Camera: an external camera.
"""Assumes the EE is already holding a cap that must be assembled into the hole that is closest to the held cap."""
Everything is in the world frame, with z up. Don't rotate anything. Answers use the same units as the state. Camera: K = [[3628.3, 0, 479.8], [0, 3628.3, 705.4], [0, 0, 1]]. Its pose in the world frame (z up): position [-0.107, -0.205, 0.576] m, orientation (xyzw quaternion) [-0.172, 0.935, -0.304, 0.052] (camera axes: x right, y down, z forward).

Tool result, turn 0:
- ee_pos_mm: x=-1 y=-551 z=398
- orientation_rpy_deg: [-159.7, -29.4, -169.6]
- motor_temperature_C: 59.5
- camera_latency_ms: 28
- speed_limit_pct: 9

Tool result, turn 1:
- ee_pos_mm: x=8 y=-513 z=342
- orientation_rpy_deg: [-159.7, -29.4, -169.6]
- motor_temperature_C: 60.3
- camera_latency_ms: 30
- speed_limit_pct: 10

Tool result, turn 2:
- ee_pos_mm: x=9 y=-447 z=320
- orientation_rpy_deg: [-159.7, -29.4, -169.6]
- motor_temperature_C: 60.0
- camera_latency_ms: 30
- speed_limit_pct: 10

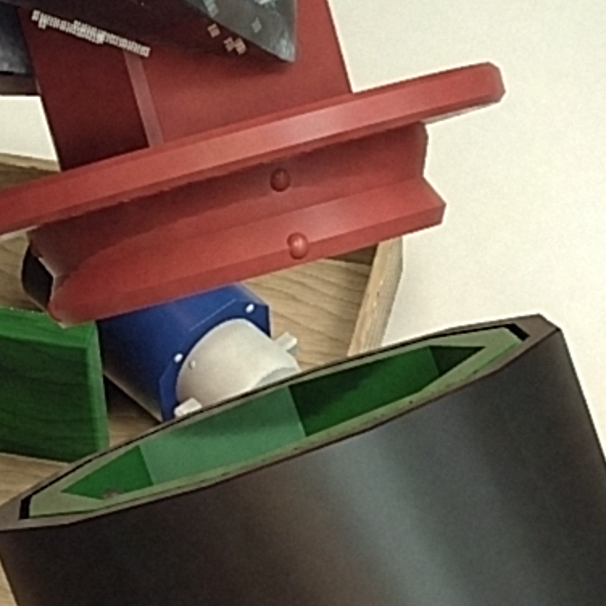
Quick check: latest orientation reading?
[-159.7, -29.4, -169.6]
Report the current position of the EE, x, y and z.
x=9 y=-447 z=320
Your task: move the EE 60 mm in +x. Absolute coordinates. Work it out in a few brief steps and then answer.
Now at x=9 y=-447 z=320
Move by x=60 y=0 z=0
x: 9 + 60 = 69
y: -447 + 0 = -447
z: 320 + 0 = 320
So: x=69 y=-447 z=320
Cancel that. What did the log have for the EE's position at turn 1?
x=8 y=-513 z=342
